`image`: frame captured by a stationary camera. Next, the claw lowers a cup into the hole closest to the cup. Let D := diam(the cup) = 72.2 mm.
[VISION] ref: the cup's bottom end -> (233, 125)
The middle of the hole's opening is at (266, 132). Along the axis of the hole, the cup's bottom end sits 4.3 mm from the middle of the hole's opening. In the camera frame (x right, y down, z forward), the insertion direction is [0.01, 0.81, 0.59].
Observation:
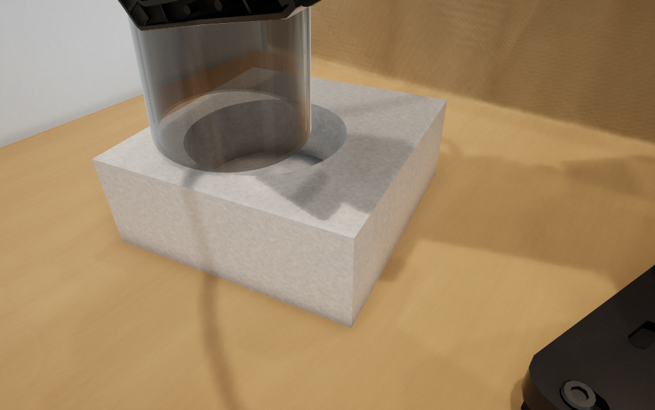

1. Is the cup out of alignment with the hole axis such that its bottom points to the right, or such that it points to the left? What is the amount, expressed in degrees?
left, 3°

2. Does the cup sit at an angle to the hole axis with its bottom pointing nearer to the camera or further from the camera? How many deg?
further, 5°
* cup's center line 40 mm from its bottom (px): (225, 40)
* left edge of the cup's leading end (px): (152, 130)
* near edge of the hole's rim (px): (274, 174)
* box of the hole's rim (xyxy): [183, 99, 346, 175]
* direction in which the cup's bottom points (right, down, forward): [-0.05, 0.75, 0.66]
